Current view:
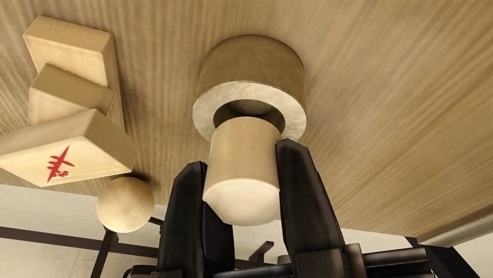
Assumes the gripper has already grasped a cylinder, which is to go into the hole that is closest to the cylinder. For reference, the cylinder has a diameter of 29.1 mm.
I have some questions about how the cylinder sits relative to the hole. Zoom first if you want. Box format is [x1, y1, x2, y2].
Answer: [160, 50, 330, 220]
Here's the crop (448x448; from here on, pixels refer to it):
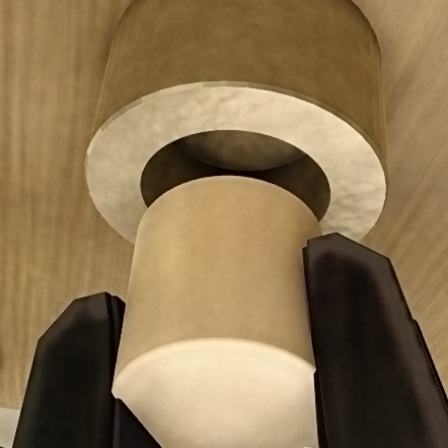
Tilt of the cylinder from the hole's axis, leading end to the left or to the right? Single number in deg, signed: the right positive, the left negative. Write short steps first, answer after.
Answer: Leading end at [229, 245]
20 mm back along its center line: [225, 348]
If it were straight, that would be at [220, 361]
The difference has a component of 4.2 px to the right
At about 7.13 px/mm, that's 4.2 / 7.13 = 0.6 mm
Its back end leans asin(0.6 / 20) = 2° that way, so its leading end points to the left
So: -2
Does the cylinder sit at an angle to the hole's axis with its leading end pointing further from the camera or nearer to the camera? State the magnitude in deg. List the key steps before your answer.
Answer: If it were straight, the cylinder would be seen about 56° from end-on
It's seen about 46° from end-on
Its back end leans 56 - 46 = 10° nearer to the camera, so its leading end points further from the camera
So: further, 10°
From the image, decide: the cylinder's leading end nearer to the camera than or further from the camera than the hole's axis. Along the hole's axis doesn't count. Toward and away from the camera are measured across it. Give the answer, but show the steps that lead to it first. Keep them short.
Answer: Leading end at [229, 245], hole at [234, 195]
Gap along the axis ≈ 8.3 mm
Pushed straight in, it lands at [233, 203]
Its miss has a component of 8.2 px further from the camera
Scale that way ≈ 3.81 px/mm
Offset = 8.2 / 3.81 = 2.2 mm
So: further
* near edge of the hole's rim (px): [240, 130]
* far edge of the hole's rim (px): [230, 248]
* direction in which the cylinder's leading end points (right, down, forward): [0.03, -0.71, 0.71]
